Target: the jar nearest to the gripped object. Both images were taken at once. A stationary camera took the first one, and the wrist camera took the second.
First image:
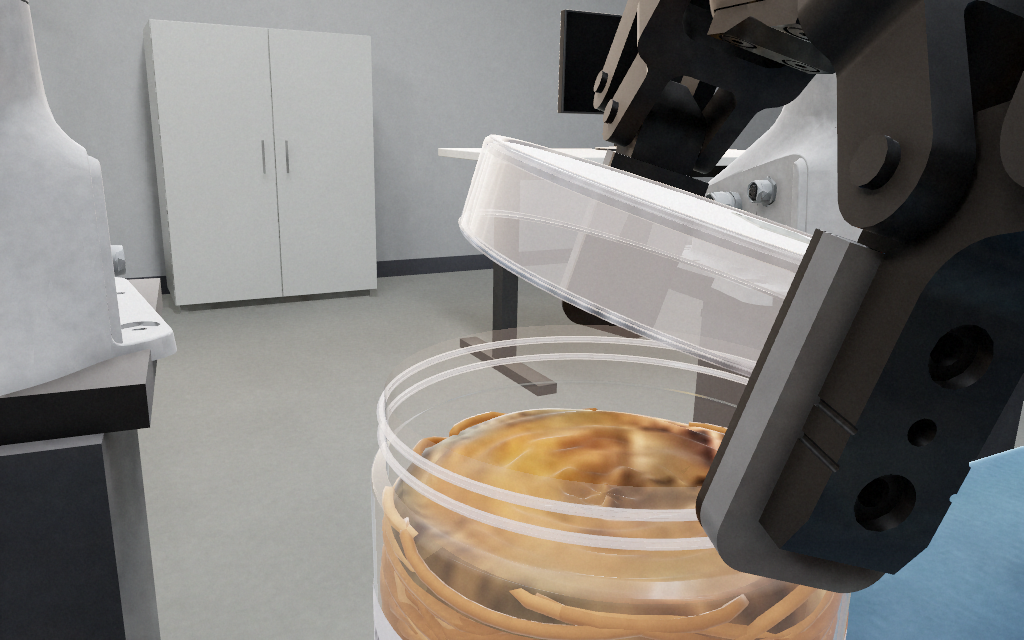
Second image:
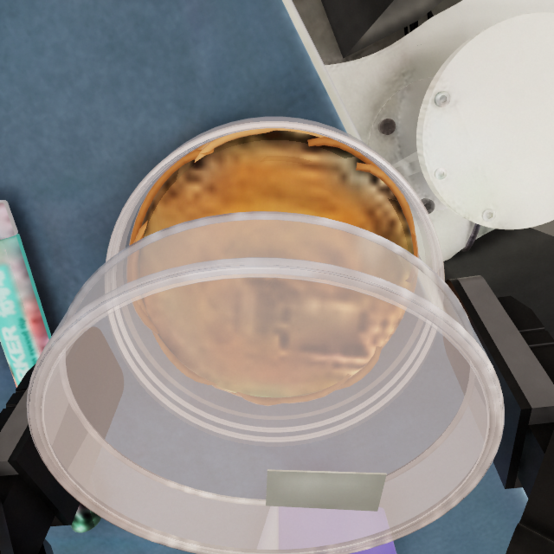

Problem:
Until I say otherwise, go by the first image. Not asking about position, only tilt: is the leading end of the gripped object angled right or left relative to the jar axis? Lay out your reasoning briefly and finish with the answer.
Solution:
Leading end at (699, 299)
10 mm back along its center line: (722, 242)
If it were straight, that would be at (704, 239)
The difference has a component of 18.2 px right
At about 6.39 px/mm, that's 18.2 / 6.39 = 2.8 mm
Its rear end leans asin(2.8 / 10) = 16° that way, so its leading end points left
So: left
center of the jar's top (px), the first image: (611, 398)
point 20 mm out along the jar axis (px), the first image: (617, 285)
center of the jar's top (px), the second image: (274, 300)
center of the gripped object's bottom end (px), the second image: (267, 392)
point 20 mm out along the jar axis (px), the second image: (273, 337)
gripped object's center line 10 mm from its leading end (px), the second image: (266, 434)
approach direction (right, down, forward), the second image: [0.00, -0.31, 0.95]
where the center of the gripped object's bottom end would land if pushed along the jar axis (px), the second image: (269, 351)
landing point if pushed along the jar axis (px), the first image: (690, 403)
